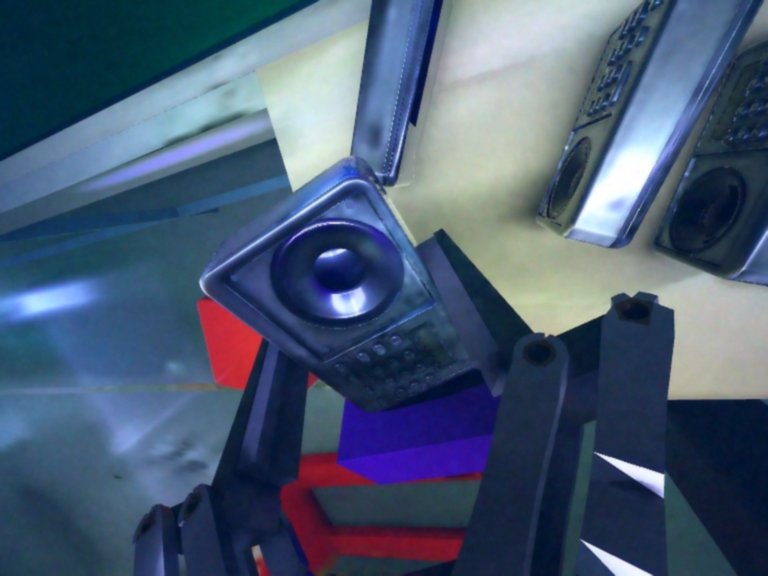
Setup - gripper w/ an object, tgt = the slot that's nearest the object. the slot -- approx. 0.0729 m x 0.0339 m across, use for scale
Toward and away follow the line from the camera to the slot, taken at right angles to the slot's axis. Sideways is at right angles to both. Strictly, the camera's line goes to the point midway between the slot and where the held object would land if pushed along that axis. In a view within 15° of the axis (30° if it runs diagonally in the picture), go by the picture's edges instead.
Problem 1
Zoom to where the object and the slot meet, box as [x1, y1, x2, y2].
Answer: [210, 126, 660, 576]
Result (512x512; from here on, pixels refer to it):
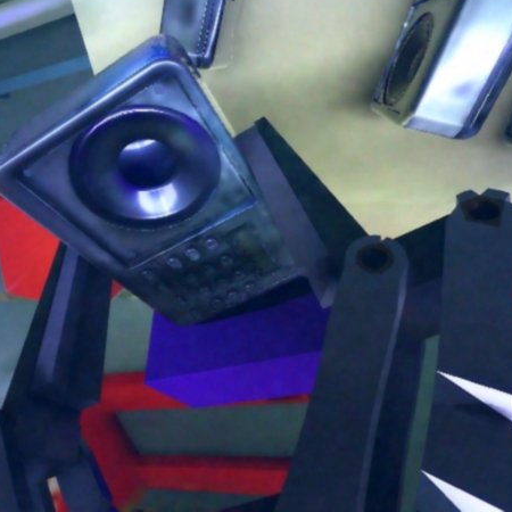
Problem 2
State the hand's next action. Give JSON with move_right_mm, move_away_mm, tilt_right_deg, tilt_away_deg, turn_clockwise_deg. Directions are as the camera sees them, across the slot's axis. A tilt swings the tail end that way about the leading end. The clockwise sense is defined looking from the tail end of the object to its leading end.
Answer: {"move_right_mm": -0.4, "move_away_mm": 8.4, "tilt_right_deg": -1, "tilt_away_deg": 0, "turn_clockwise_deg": 11}
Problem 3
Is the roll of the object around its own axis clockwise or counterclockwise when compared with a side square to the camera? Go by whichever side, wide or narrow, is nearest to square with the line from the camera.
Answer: Clockwise
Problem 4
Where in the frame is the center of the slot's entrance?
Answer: (240, 284)
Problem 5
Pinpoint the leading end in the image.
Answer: (237, 279)
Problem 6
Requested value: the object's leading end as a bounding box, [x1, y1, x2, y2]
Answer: [180, 235, 302, 327]
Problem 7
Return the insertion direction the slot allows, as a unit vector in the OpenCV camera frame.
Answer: [0.52, 0.64, 0.57]
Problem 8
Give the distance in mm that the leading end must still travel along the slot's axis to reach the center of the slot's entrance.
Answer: 14.9 mm
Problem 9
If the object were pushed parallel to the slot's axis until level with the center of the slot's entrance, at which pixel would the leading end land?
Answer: (250, 293)
